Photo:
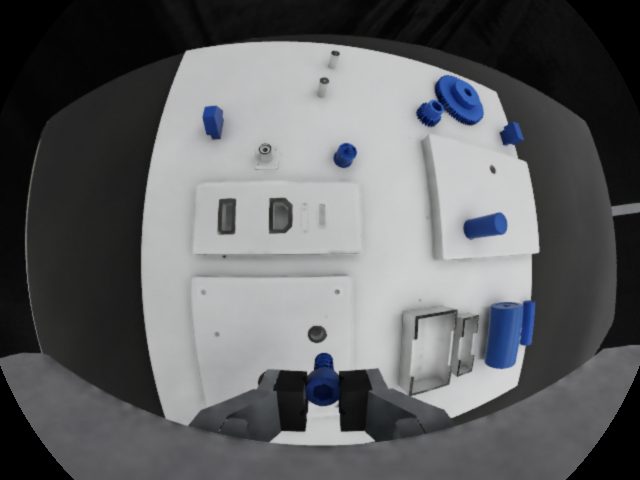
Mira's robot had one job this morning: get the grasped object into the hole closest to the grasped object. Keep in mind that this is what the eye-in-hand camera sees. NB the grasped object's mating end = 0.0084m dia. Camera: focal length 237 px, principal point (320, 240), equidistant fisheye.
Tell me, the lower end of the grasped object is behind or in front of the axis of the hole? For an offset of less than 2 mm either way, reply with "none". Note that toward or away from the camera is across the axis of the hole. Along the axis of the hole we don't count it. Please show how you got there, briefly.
Leading end at (323, 360), hole at (317, 334)
Gap along the axis ≈ 52.6 mm
Pushed straight in, it lands at (312, 329)
Its miss has a component of 6.6 px toward the viewer
Scale that way ≈ 1.39 px/mm
Offset = 6.6 / 1.39 = 4.7 mm
Answer: in front
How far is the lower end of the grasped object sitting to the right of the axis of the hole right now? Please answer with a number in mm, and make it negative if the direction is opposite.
-1.5
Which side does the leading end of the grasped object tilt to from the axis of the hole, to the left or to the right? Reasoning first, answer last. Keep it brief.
Leading end at (323, 360)
20 mm back along its center line: (323, 381)
If it were straight, that would be at (331, 380)
The difference has a component of 7.8 px to the left
At about 2.63 px/mm, that's 7.8 / 2.63 = 3.0 mm
Its tail end leans asin(3.0 / 20) = 9° that way, so its leading end points to the right
Answer: right
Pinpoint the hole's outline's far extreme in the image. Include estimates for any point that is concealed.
(319, 340)
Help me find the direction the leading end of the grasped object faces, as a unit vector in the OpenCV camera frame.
[0.03, 0.08, 1.00]
